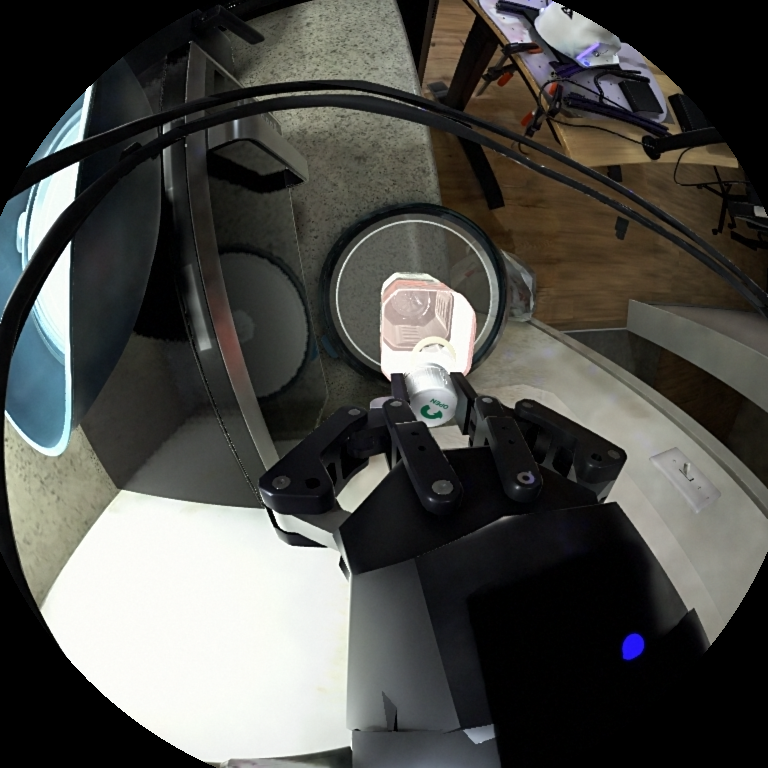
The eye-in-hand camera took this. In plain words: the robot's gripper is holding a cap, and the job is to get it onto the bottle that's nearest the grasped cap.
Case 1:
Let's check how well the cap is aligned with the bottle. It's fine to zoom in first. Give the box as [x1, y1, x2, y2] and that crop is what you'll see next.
[370, 310, 480, 420]
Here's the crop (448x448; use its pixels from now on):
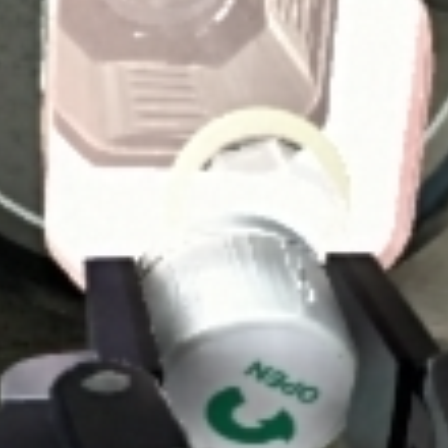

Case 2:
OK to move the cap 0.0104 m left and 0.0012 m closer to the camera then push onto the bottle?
Not yet. That move goes the wrong way. Tilt the cap's back end 12.6° closer to the camera, pivoting on its leading end. Shift the cap 0.0104 m right and 0.0012 m closer to the camera. Then guide it straight on.
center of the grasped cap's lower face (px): x=222, y=298
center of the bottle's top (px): x=280, y=252
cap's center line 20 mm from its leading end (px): x=244, y=387
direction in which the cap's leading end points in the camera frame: [-0.04, -0.61, 0.79]
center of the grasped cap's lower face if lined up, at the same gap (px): x=286, y=270
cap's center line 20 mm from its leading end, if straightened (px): x=237, y=362
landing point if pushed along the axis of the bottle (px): x=217, y=279
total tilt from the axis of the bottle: 12.6°
